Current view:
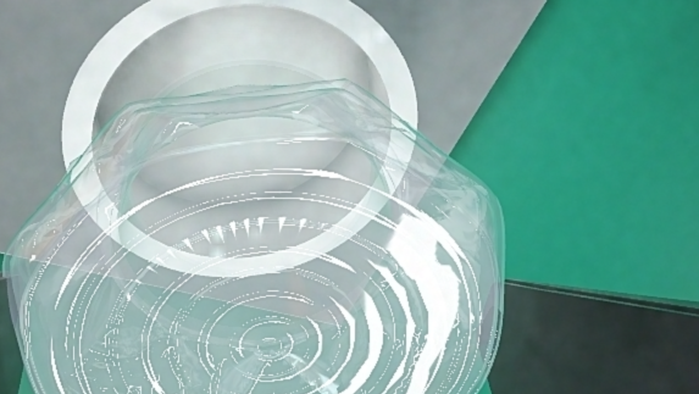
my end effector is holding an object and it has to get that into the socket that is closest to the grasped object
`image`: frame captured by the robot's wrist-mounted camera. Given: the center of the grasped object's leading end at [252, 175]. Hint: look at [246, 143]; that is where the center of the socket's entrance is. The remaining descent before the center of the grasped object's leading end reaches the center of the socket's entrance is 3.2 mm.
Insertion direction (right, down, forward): [-0.19, -0.61, 0.77]
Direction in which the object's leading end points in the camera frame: [-0.12, -0.56, 0.82]
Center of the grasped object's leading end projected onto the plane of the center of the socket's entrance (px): [249, 164]
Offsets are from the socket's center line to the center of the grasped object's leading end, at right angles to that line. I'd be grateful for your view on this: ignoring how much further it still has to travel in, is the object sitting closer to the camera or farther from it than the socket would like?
farther
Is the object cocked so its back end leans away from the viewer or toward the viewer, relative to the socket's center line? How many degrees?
Toward, 5°
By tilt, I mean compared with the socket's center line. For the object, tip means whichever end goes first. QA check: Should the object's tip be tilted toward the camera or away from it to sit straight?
The tip should be tilted 5° toward the camera.
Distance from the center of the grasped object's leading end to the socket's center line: 4.1 mm
